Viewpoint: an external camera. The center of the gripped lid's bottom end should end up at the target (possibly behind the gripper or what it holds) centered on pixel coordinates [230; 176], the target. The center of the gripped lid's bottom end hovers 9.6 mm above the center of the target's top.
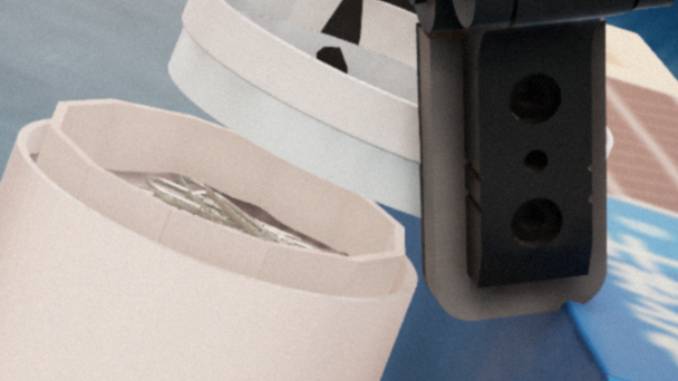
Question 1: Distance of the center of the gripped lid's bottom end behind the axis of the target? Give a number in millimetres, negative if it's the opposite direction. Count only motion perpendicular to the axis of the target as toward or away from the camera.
5

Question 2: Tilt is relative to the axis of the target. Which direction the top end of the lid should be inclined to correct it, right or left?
It should be inclined to the left.

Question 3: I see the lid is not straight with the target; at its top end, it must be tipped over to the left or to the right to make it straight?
It must be tipped to the left.

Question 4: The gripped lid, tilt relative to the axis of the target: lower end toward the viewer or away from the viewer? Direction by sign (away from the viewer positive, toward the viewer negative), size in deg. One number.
-1

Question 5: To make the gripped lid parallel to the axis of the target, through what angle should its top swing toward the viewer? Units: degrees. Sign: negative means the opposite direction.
1
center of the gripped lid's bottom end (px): (368, 145)
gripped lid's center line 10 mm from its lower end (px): (397, 76)
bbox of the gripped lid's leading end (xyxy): [168, 52, 567, 242]
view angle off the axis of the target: 75 deg
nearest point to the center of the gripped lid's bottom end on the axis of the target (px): (255, 110)
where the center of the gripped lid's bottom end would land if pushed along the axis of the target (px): (342, 210)
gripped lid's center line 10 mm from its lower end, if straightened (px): (395, 76)
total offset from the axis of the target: 16 mm
